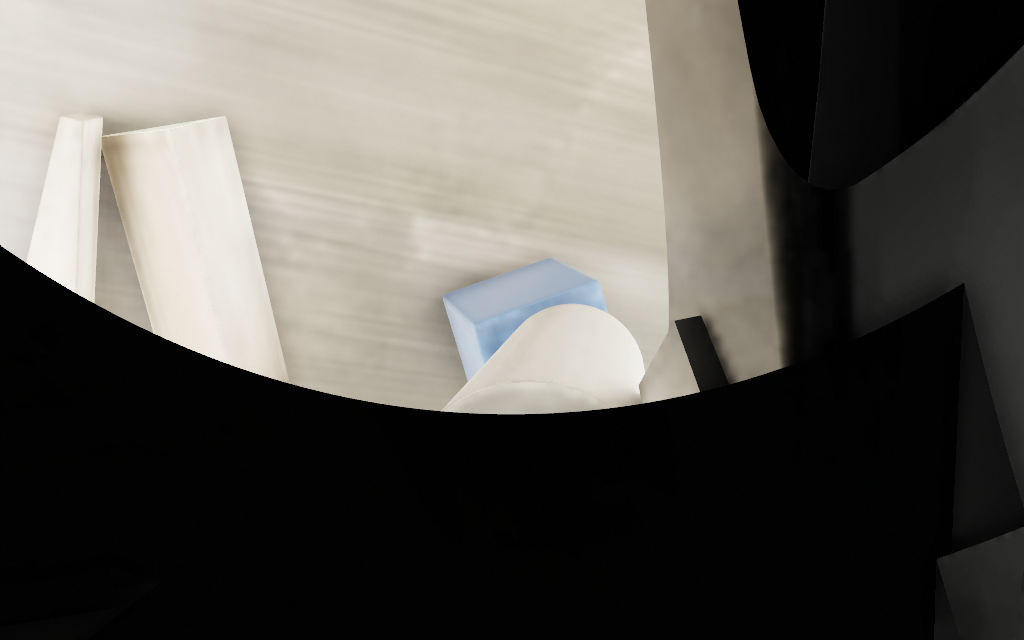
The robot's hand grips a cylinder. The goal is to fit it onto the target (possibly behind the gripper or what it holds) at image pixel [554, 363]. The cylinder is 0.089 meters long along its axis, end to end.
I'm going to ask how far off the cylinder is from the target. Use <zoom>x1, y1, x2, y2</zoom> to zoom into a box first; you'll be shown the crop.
<zoom>440, 180, 810, 550</zoom>
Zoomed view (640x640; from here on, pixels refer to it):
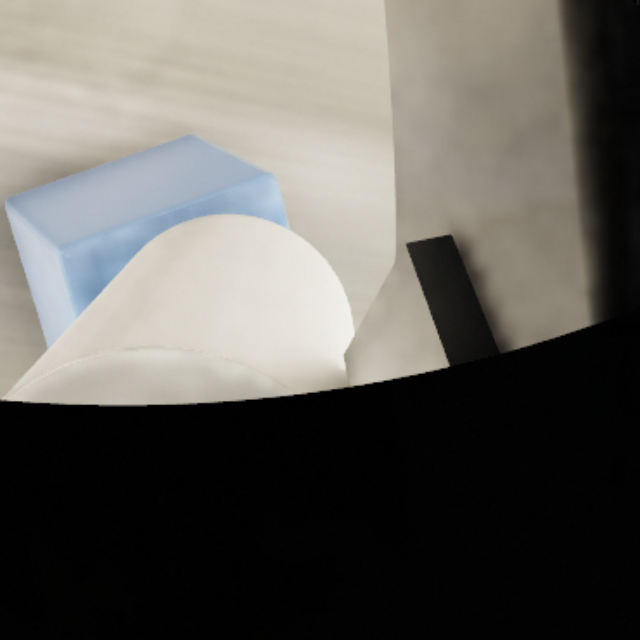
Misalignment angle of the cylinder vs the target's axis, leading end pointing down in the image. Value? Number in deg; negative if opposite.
8
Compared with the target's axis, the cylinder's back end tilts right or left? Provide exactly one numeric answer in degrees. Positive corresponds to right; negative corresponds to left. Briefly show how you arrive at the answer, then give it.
Leading end at [228, 336]
30 mm back along its center line: [213, 387]
If it were straight, that would be at [336, 423]
The difference has a component of 114.1 px left
At about 9.36 px/mm, that's 114.1 / 9.36 = 12.2 mm
Its back end leans asin(12.2 / 30) = 24° that way, so its leading end points right
Answer: -24
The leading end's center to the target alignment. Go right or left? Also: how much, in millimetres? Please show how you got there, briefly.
Leading end at [228, 336], target at [198, 317]
Gap along the axis ≈ 9.9 mm
Pushed straight on, it lands at [199, 313]
Its miss has a component of 0.9 px right
Scale that way ≈ 7.64 px/mm
Offset = 0.9 / 7.64 = 0.1 mm
Answer: left, 0.1 mm
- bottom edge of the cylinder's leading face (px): [225, 457]
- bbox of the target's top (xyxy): [57, 171, 329, 461]
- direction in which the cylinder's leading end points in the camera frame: [0.12, -0.11, 0.99]
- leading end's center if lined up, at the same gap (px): [227, 340]
